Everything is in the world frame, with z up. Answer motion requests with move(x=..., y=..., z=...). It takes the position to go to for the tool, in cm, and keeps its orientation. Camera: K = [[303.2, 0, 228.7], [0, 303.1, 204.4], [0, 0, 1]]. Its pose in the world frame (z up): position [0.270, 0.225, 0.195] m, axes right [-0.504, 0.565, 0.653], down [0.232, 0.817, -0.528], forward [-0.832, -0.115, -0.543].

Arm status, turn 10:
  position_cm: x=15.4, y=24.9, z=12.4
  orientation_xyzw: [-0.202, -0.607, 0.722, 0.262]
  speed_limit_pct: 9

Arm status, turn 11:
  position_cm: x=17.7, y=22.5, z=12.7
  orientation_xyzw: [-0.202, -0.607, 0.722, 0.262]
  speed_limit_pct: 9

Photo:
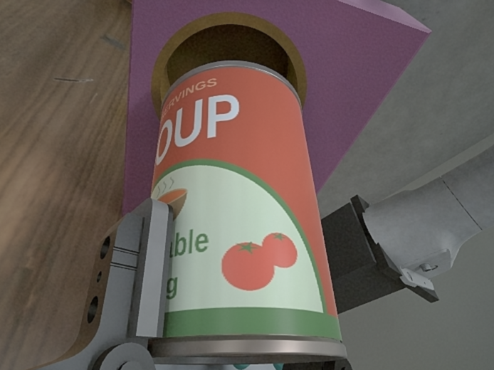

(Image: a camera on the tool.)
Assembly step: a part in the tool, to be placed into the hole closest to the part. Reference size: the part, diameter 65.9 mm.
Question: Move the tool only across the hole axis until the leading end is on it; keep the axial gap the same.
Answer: move(x=17.9, y=22.2, z=13.0)
